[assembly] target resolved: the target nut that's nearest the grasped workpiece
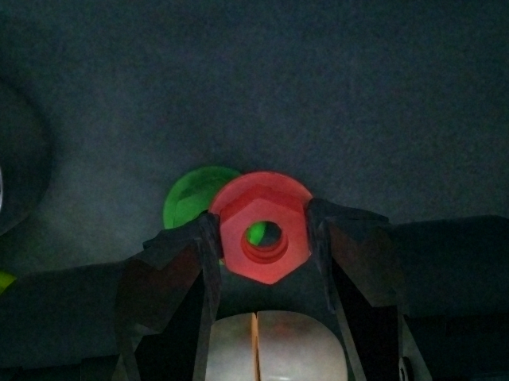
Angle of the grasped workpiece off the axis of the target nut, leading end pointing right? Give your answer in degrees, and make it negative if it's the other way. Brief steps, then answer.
Leading end at [263, 224]
10 mm back along its center line: [264, 238]
If it were straight, that would be at [263, 236]
The difference has a component of 1.0 px right
At about 3.53 px/mm, that's 1.0 / 3.53 = 0.3 mm
Its back end leans asin(0.3 / 10) = 2° that way, so its leading end points left
Answer: -2
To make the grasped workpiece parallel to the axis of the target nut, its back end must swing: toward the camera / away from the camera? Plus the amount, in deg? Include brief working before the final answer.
If it were straight, the grasped workpiece would be seen about 19° from end-on
It's seen about 23° from end-on
Its back end leans 23 - 19 = 4° away from the camera, so its leading end points toward the camera
Answer: toward, 4°
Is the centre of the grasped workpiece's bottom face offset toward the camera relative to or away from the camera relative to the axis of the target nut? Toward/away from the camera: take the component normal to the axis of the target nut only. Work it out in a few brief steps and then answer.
Leading end at [263, 224], target nut at [211, 228]
Gap along the axis ≈ 1.5 mm
Pushed straight on, it lands at [263, 223]
Its miss has a component of 11.1 px toward the camera
Scale that way ≈ 3.1 px/mm
Offset = 11.1 / 3.1 = 3.6 mm
Answer: toward
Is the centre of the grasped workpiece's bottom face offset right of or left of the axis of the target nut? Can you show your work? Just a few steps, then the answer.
Leading end at [263, 224], target nut at [211, 228]
Gap along the axis ≈ 1.5 mm
Pushed straight on, it lands at [263, 223]
Its miss has a component of 50.5 px right
Scale that way ≈ 3.27 px/mm
Offset = 50.5 / 3.27 = 15.4 mm
Answer: right
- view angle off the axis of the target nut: 20°
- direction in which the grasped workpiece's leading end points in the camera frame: [-0.01, -0.32, 0.95]
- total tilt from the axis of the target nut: 4°
